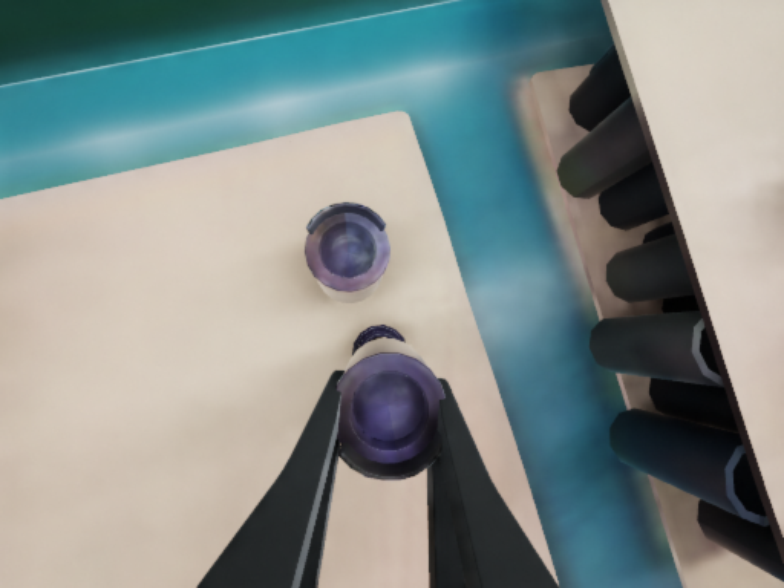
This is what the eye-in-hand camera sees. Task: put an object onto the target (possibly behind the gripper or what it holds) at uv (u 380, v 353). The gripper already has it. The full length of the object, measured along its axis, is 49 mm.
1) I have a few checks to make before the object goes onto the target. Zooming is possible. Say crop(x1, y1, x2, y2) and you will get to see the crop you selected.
crop(280, 280, 440, 440)
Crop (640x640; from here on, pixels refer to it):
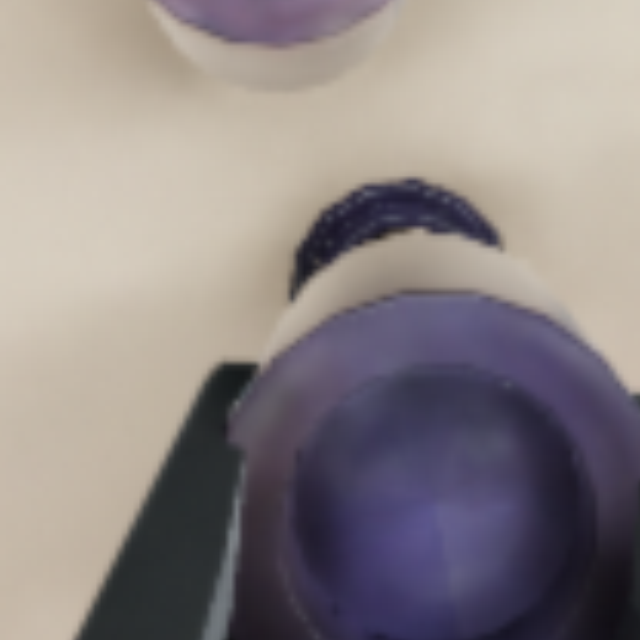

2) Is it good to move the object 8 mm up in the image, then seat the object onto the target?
Not yet. Swing the object's tail end 4° right and 5° up in the image, pivoting on its leading end. Then make that move, and push it straight on.

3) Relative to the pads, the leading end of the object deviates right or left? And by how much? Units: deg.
0°
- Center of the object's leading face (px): [424, 393]
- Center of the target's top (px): [404, 294]
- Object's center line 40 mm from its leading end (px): [437, 512]
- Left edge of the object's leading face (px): [261, 393]
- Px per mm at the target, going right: 9.2
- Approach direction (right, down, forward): [-0.10, 0.12, 0.99]
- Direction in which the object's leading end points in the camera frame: [-0.04, 0.03, 1.00]

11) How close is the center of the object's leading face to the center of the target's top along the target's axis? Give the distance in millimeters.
Hard to tell from nearly end-on: roughly 7 to 24 mm. A look from the side would help.
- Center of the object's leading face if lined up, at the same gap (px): [419, 303]
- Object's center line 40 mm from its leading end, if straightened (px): [476, 459]
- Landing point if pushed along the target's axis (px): [409, 373]
